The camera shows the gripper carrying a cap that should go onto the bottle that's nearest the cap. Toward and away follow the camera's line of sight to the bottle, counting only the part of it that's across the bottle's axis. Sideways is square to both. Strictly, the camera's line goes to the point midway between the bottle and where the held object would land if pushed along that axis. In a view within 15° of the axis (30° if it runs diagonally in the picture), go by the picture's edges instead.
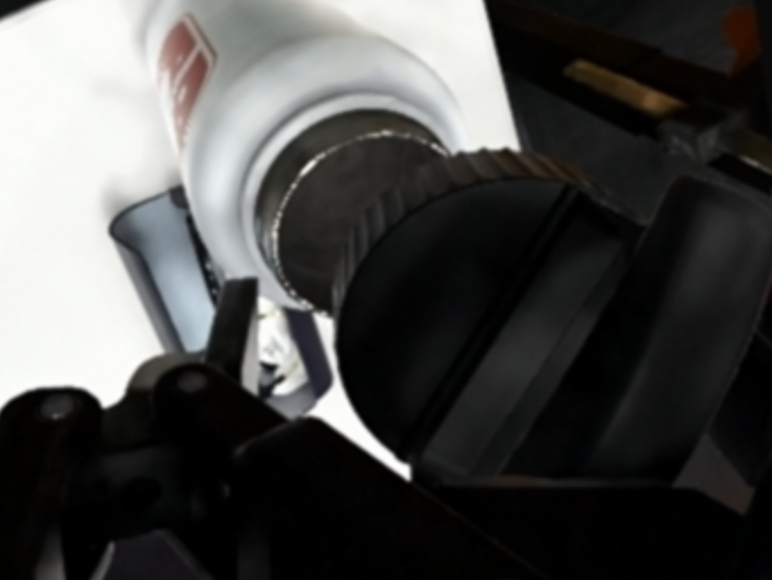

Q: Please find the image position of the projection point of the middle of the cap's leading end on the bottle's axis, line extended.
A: (434, 312)

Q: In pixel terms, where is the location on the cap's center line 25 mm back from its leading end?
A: (513, 350)

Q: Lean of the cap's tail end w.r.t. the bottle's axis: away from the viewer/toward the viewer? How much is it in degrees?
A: 14 degrees toward

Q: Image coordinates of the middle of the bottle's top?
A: (375, 232)

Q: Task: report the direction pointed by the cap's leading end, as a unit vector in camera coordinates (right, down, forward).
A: [0.00, -0.32, 0.95]

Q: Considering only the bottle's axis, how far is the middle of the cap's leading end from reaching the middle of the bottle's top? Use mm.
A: 40 mm

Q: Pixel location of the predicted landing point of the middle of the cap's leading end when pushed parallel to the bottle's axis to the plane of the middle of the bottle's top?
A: (417, 217)

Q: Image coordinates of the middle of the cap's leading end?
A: (485, 292)

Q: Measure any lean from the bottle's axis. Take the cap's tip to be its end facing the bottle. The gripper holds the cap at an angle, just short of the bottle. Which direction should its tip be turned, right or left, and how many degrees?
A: Left, 9 degrees

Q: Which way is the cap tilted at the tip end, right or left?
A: Right

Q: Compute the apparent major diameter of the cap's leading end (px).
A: 308

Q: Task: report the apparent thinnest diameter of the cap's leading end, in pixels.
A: 271
